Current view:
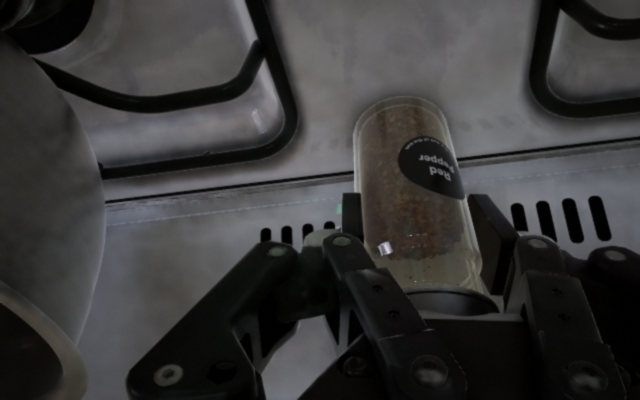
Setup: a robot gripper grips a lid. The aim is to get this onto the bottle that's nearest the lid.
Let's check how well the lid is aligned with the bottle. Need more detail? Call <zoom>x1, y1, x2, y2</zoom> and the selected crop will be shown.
<zoom>330, 180, 550, 400</zoom>
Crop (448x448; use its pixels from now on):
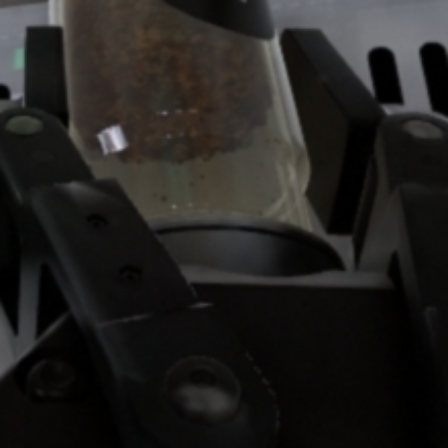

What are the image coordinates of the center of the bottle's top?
(190, 269)

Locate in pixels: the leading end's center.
(194, 284)

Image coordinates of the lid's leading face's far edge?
(201, 341)

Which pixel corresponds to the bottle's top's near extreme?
(182, 206)

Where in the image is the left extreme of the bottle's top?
(69, 278)

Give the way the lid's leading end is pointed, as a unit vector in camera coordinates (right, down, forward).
[0.04, -0.75, 0.66]

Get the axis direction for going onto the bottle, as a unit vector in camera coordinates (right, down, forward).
[0.04, -0.75, 0.66]

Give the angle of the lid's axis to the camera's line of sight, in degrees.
64 deg

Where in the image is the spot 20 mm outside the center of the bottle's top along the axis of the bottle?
(208, 395)

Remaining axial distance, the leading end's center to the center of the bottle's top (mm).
1.7 mm

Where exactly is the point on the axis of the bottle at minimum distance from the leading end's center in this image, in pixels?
(192, 279)

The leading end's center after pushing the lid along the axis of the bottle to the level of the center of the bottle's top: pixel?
(192, 274)

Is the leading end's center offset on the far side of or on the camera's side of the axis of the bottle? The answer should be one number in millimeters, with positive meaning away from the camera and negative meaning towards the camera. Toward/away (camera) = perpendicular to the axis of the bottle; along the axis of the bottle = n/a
1.8

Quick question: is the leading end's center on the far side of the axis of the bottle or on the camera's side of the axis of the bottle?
far side

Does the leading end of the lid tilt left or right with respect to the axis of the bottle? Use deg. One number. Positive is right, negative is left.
0

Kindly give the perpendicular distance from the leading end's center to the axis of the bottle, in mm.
1.8 mm
